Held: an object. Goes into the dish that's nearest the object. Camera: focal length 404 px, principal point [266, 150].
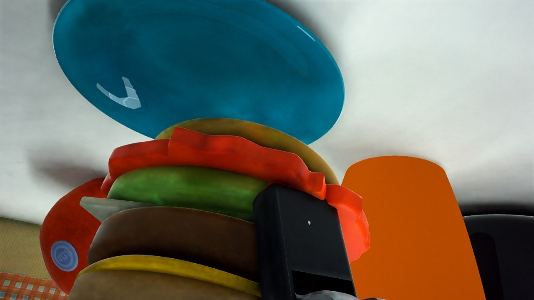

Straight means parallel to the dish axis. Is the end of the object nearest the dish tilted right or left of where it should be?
right
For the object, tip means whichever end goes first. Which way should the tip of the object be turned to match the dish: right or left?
Left
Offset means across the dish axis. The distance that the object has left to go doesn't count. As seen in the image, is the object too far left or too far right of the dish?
Too far right
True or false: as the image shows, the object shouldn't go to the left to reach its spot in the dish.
False
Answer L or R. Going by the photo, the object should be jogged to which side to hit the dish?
L
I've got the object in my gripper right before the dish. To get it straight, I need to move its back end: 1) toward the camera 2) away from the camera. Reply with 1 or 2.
2
